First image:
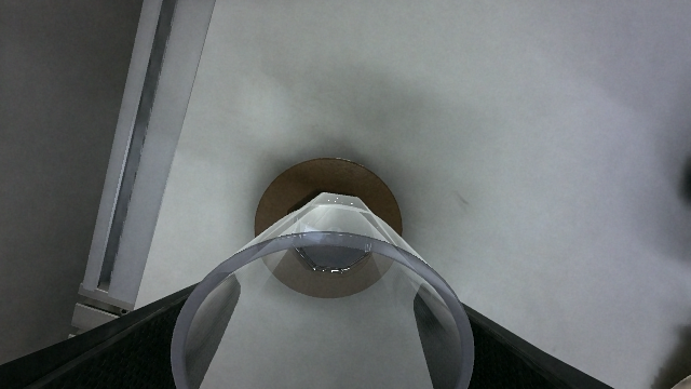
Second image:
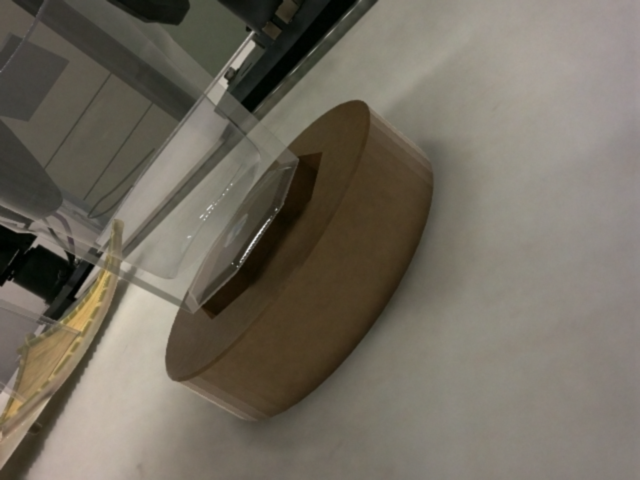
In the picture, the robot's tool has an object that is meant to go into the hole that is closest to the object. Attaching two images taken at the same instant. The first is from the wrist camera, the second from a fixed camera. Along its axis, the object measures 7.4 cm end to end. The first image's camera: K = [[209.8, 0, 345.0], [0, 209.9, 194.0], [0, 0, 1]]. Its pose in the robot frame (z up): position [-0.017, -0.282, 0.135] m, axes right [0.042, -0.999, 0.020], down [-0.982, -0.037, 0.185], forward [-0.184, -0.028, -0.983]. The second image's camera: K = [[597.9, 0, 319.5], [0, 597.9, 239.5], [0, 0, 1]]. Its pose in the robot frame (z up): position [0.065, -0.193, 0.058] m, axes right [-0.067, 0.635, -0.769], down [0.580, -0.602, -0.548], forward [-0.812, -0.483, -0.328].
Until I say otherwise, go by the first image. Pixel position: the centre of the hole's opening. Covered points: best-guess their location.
[328, 233]
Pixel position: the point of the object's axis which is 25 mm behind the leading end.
[333, 257]
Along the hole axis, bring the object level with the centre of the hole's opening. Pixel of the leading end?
[334, 232]
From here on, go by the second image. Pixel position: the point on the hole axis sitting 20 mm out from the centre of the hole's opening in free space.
[193, 187]
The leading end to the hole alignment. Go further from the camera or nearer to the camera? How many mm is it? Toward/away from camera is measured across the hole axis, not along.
Nearer, 1.5 mm
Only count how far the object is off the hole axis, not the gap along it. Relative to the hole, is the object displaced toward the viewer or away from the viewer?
Away from the viewer
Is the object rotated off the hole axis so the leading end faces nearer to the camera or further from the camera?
Nearer
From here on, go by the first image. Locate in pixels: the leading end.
[334, 234]
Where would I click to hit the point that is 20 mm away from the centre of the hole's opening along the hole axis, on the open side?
[326, 248]
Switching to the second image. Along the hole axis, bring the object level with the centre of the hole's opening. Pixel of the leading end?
[250, 240]
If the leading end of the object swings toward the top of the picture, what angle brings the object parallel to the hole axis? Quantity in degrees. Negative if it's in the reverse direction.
+1
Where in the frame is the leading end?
[240, 233]
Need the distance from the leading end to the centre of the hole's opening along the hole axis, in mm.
3.3 mm
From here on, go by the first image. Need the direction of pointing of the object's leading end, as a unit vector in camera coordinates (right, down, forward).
[-0.02, -0.22, 0.98]
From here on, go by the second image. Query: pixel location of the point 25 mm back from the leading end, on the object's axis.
[158, 176]
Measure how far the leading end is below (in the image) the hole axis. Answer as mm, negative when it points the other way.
+3.1
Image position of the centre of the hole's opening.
[258, 231]
